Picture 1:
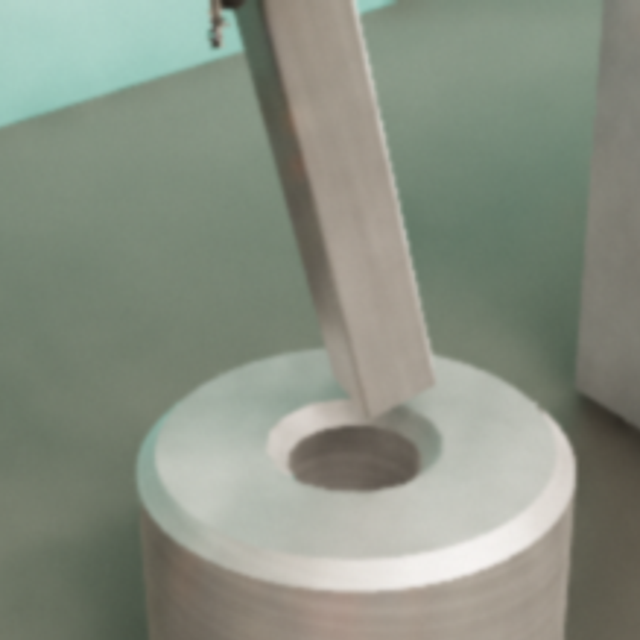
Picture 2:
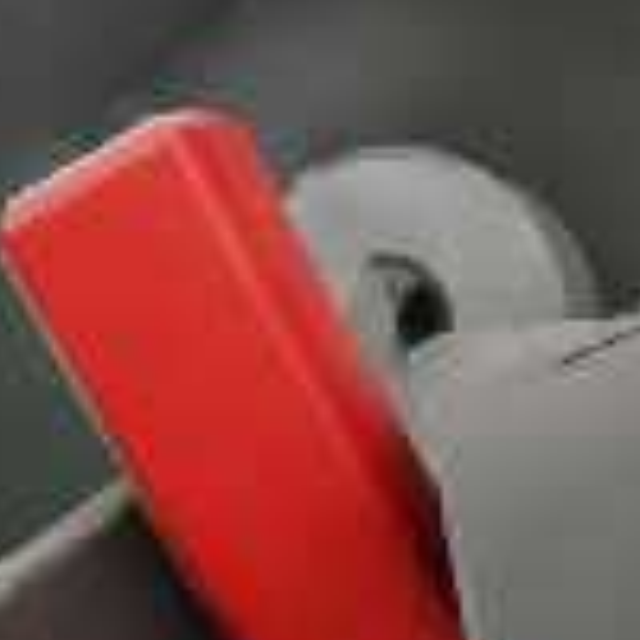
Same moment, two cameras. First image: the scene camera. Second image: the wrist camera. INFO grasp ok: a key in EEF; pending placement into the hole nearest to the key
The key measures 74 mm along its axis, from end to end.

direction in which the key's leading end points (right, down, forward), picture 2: [0.05, -0.20, 0.98]
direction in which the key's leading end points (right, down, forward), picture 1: [0.21, 0.65, 0.73]
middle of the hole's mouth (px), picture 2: (382, 324)
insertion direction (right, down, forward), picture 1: [0.02, 0.84, 0.54]
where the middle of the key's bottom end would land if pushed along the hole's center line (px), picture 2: (369, 299)

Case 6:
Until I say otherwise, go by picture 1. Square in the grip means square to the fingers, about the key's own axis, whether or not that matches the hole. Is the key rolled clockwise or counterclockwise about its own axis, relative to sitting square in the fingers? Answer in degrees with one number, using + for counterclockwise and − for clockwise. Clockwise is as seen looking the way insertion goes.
2
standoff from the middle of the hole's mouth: 6.0 mm

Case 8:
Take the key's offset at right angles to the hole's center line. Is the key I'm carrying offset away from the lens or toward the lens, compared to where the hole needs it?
It's offset away from the lens.

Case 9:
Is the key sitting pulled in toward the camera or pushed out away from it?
Pushed out away from the camera, 1.8 mm.
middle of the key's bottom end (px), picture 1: (385, 382)
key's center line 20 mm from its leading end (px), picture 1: (348, 231)
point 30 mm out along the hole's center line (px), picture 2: (286, 328)

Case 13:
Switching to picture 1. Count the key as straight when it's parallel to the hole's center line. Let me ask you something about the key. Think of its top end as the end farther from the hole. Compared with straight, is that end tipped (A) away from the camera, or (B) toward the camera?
B

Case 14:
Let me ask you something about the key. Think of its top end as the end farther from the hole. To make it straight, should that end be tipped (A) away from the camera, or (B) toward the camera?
A

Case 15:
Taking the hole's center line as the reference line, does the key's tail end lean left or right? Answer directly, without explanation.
left
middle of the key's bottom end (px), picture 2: (352, 299)
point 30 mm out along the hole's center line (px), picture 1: (354, 162)
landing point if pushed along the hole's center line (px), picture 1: (385, 434)
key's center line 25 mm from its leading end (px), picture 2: (337, 343)
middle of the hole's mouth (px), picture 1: (354, 443)

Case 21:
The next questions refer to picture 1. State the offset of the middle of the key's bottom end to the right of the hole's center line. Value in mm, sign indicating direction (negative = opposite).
3.0

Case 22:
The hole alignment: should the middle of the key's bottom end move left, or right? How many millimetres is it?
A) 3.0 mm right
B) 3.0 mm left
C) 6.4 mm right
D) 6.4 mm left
B

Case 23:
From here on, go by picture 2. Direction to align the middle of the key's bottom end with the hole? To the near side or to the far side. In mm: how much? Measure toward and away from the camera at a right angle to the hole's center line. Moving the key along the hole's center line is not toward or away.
near side, 1.7 mm
